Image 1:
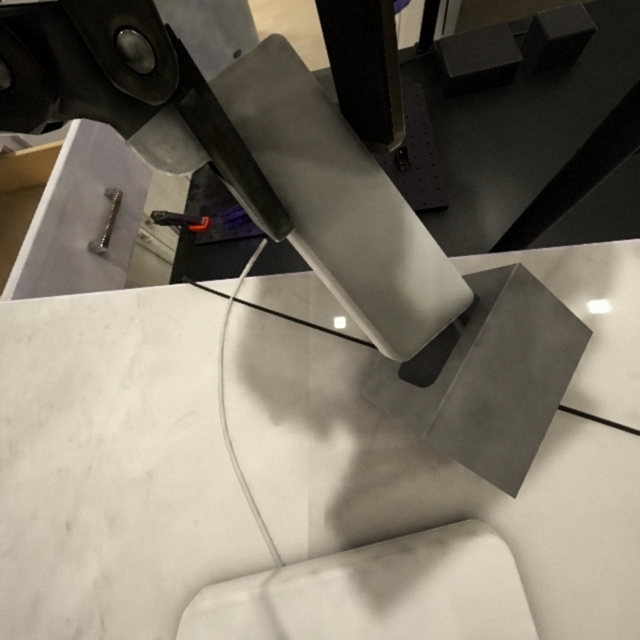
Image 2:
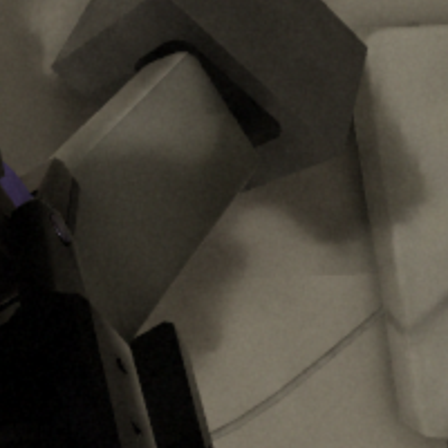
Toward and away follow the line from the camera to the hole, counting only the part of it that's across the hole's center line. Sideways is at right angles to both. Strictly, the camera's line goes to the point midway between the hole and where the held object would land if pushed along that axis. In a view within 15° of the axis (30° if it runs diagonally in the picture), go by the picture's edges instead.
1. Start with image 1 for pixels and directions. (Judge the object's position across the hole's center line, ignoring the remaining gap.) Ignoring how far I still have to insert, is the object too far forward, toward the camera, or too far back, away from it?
It's too far forward.

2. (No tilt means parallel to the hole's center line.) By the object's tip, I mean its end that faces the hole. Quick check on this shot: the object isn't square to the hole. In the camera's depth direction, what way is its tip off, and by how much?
Toward the camera, 8°

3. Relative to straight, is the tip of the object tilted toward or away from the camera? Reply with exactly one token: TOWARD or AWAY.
TOWARD

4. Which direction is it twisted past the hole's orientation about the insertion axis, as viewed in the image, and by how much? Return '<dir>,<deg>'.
clockwise,7

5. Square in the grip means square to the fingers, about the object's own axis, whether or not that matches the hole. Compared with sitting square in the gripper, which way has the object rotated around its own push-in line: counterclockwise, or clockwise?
It has rotated counterclockwise, by 2 degrees.

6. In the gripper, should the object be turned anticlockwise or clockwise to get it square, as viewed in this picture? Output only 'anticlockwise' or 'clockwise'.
clockwise

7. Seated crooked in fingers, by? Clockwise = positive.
-2°

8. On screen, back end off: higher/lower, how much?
Higher, 13°

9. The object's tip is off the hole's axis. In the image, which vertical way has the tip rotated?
Down

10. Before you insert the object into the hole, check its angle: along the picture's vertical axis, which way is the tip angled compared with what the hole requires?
Down
